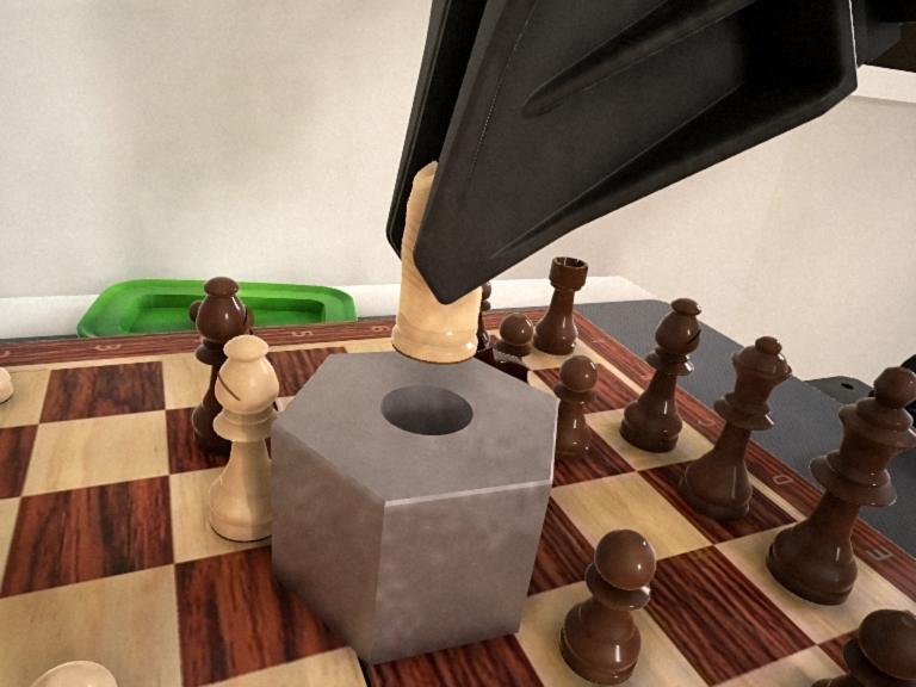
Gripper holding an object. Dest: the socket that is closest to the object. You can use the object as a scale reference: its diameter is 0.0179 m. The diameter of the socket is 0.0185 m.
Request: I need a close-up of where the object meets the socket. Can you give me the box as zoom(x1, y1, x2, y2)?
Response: zoom(320, 230, 540, 450)
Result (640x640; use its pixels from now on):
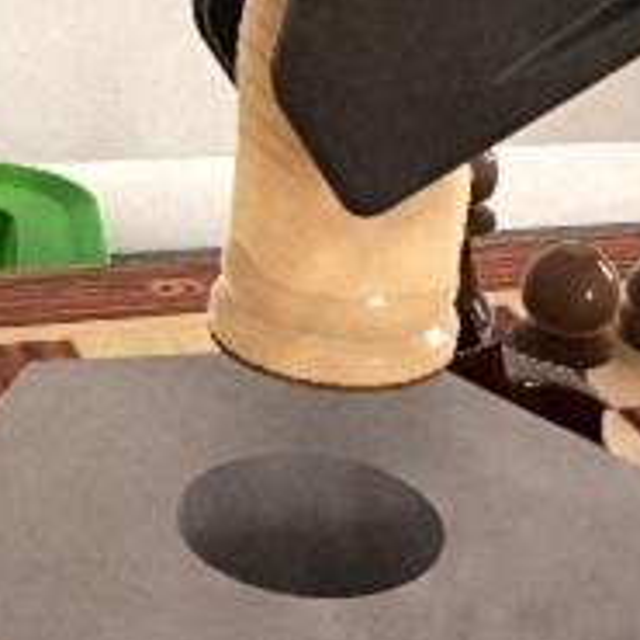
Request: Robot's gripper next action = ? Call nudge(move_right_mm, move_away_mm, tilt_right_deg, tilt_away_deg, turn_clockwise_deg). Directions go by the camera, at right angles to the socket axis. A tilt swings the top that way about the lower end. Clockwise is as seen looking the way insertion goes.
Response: nudge(0.1, -11.2, -1, -2, 0)
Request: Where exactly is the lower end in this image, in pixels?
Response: [331, 336]
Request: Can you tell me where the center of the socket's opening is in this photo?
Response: [311, 521]
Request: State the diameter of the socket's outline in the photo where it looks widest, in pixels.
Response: 270 px
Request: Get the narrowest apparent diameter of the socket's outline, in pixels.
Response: 143 px
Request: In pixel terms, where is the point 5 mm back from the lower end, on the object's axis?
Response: [339, 272]
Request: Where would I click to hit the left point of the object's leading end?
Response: [208, 320]
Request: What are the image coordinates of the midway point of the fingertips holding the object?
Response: [272, 112]
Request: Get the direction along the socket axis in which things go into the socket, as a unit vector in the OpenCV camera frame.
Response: [-0.12, 0.89, 0.43]
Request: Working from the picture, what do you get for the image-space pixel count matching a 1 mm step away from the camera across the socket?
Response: 7.7
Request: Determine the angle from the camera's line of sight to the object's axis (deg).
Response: 66°
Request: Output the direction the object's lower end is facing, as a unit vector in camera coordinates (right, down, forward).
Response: [-0.13, 0.91, 0.40]
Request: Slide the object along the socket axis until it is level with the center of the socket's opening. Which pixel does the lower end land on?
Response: [319, 441]
